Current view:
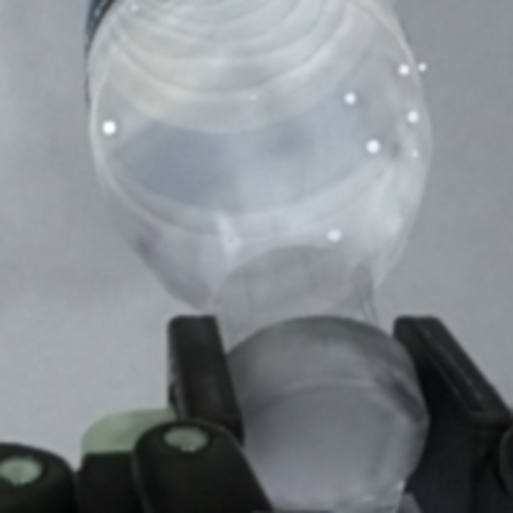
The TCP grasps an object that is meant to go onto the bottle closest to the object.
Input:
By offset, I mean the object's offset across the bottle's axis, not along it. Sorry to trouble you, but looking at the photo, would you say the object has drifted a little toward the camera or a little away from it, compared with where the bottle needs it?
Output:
away
